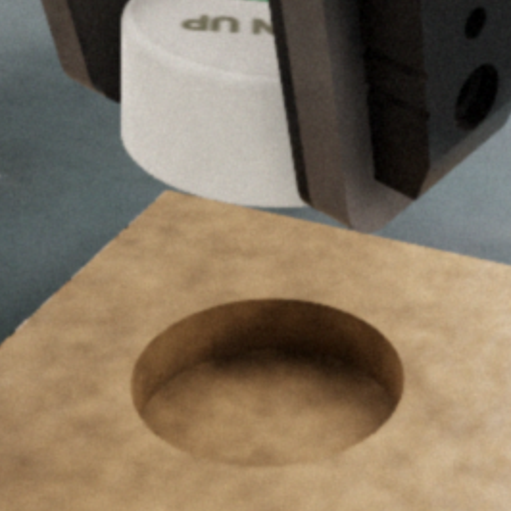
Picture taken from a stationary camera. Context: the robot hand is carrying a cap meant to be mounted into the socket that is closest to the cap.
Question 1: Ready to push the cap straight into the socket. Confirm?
Not yet. Swing the cap's tail end 3° left, pivoting on its bottom. Then guide it straight in.
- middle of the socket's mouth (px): (269, 375)
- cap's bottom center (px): (266, 133)
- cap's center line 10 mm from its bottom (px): (271, 49)
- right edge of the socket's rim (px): (403, 370)
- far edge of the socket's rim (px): (268, 298)
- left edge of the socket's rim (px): (130, 379)
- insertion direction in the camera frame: [-0.06, 0.85, 0.52]
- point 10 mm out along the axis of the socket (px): (268, 308)
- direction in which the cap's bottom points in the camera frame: [-0.12, 0.83, 0.54]
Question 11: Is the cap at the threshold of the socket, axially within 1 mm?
no
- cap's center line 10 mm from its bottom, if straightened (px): (265, 48)
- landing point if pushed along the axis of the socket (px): (270, 372)
